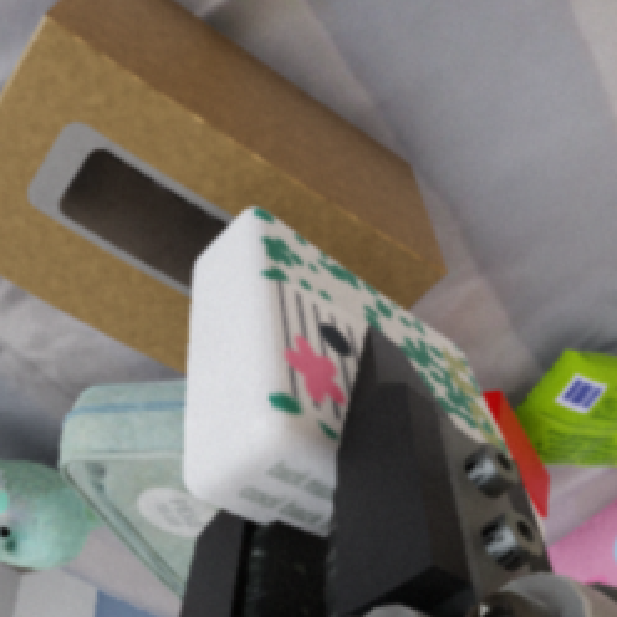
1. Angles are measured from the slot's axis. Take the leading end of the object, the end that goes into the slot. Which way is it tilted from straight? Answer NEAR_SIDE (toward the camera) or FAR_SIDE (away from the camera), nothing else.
FAR_SIDE

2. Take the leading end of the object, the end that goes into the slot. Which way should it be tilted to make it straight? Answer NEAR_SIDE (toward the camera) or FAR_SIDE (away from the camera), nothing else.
NEAR_SIDE

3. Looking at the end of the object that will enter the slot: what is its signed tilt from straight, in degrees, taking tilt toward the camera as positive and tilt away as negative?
-5°

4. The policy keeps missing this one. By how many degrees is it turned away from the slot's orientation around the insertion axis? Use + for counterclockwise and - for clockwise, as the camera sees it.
-6°

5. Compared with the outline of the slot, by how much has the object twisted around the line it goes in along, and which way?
Clockwise, 6°.

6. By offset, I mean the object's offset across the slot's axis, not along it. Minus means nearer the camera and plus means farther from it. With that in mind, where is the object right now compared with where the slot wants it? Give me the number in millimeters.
-3.0 mm

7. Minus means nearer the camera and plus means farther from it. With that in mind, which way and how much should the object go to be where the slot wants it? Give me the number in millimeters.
+3.0 mm

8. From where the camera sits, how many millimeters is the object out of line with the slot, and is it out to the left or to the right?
29.6 mm, to the right

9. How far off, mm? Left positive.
-29.6 mm

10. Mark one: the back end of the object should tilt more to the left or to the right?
left

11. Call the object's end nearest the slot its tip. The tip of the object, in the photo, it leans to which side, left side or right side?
left

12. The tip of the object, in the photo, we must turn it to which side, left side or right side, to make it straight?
right
